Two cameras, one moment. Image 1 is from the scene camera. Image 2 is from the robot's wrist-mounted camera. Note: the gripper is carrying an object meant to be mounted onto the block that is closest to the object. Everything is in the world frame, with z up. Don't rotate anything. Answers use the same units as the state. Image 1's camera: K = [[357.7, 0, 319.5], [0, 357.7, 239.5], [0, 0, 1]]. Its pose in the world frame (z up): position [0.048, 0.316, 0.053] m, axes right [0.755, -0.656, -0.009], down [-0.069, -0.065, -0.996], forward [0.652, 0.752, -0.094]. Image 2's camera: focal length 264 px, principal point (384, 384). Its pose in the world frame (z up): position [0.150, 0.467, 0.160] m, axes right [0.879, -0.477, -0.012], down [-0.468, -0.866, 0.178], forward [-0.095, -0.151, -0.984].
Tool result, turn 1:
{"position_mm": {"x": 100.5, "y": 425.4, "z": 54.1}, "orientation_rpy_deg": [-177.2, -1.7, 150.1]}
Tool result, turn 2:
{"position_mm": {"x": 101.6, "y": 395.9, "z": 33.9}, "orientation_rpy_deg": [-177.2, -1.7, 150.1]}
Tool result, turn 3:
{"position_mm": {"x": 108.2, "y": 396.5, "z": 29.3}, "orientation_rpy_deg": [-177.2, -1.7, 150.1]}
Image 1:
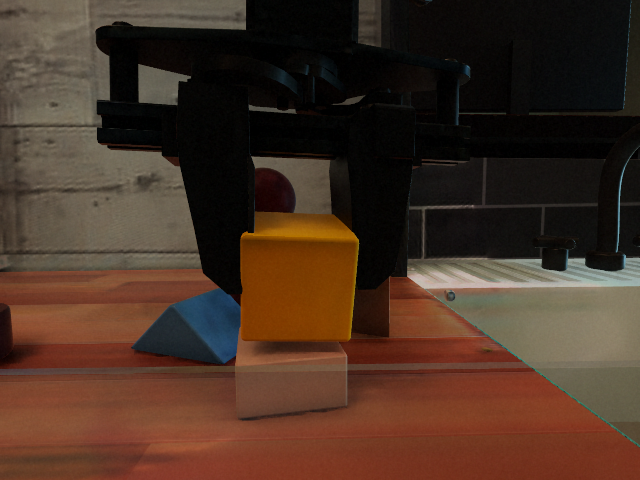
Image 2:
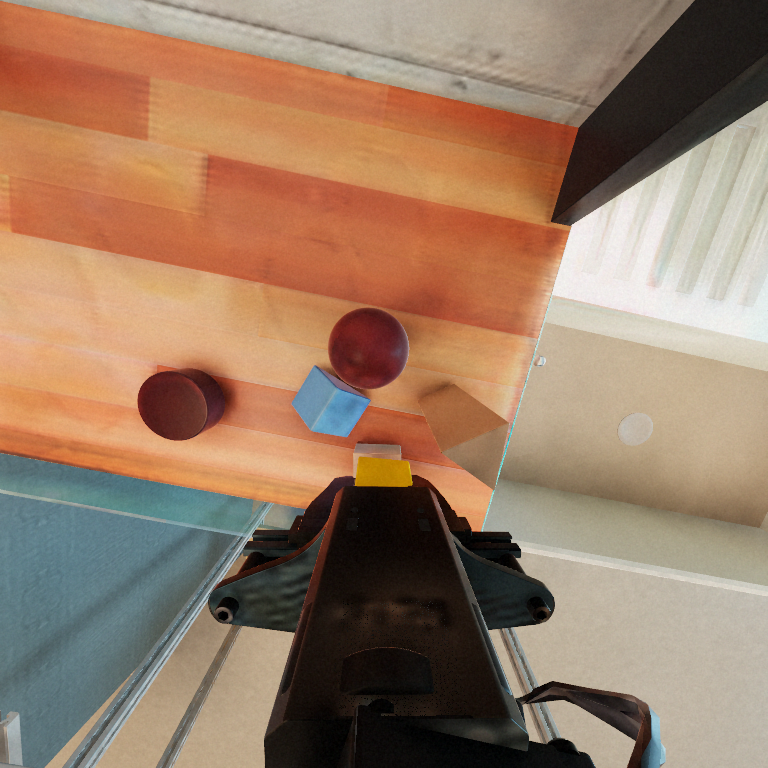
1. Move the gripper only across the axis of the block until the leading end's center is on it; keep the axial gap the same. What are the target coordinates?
{"x": 105.0, "y": 396.1, "z": 29.3}
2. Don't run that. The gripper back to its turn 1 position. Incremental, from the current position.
{"x": -7.7, "y": 28.9, "z": 24.8}
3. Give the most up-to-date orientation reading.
[-177.2, -1.7, 150.1]
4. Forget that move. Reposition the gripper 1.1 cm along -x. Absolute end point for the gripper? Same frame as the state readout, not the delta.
{"x": 97.2, "y": 396.5, "z": 29.3}
